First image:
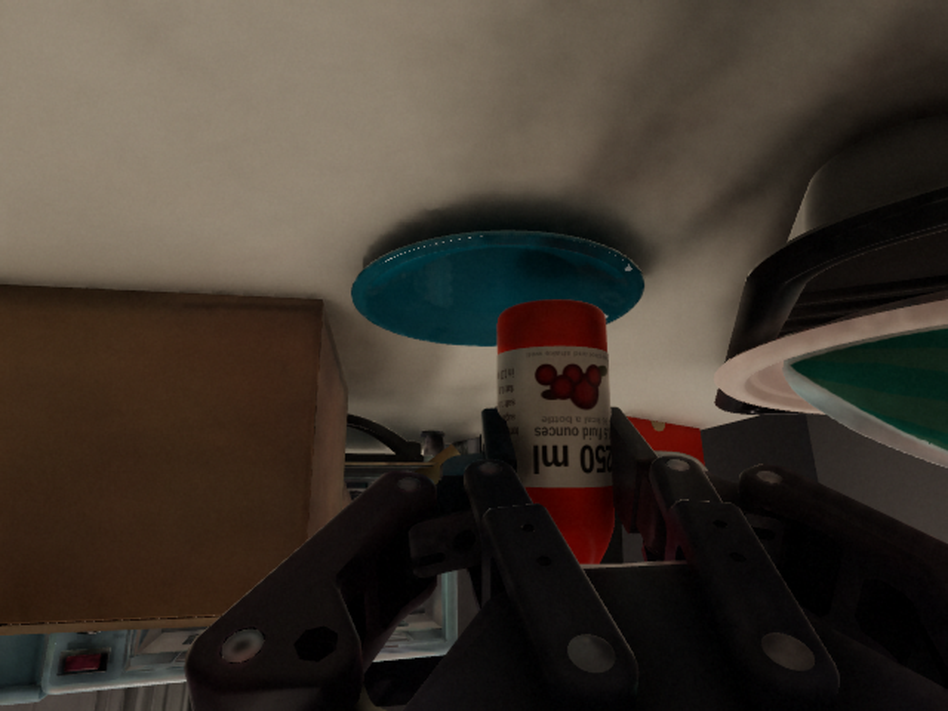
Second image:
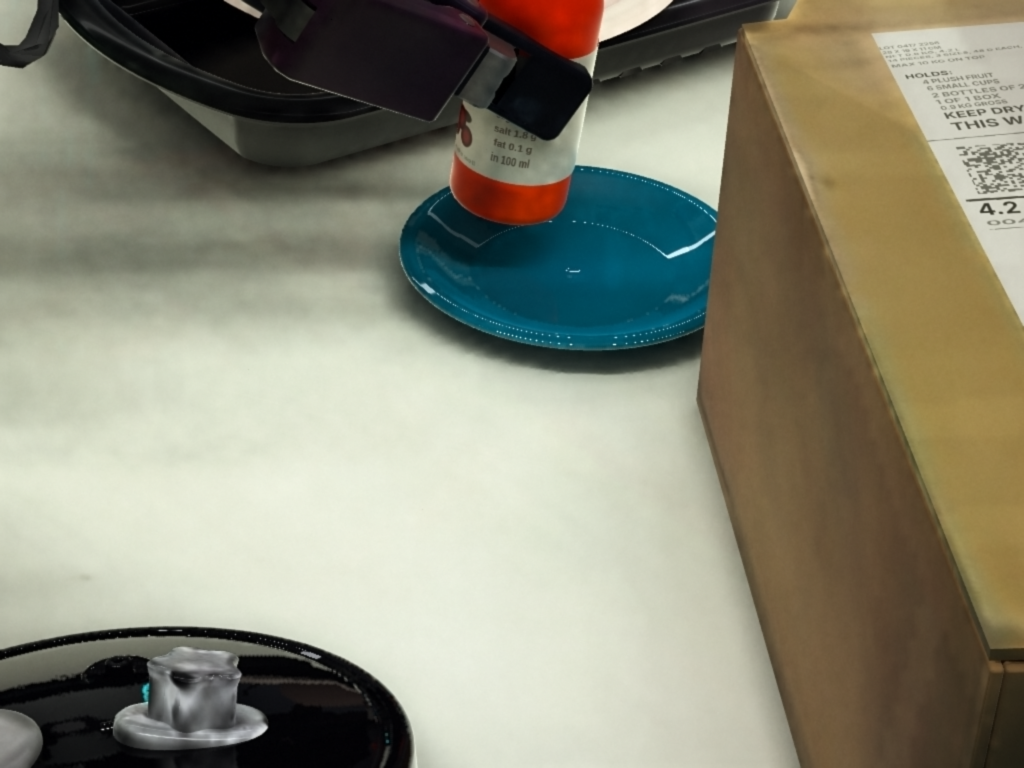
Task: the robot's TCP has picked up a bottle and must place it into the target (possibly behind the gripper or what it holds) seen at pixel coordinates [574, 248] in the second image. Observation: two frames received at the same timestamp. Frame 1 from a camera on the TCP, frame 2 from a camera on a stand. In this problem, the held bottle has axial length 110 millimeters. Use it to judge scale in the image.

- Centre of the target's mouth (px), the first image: (496, 306)
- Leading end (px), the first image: (550, 310)
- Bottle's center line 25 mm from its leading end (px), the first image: (552, 390)
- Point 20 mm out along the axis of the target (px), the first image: (498, 362)
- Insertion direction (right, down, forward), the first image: [-0.01, -0.96, 0.28]
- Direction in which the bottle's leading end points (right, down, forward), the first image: [0.00, -0.98, 0.18]
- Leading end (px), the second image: (506, 200)
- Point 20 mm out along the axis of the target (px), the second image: (579, 186)
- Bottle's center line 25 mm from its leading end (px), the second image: (520, 121)
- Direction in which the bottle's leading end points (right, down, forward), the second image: [-0.16, 0.83, 0.54]
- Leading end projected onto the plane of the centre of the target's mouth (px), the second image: (505, 224)
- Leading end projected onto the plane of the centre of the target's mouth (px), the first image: (549, 287)

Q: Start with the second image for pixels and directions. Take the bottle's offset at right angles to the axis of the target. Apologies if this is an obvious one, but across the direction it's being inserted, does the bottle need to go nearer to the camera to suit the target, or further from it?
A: nearer

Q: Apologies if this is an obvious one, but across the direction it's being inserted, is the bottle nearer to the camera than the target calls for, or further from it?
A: further

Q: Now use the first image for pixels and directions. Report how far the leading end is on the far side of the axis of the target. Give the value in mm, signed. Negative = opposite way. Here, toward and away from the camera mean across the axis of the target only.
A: -14

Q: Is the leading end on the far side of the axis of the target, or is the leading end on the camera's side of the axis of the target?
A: Camera's side

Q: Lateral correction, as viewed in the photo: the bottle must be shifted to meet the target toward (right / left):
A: Left

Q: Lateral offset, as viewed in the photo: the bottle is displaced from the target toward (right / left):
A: Right
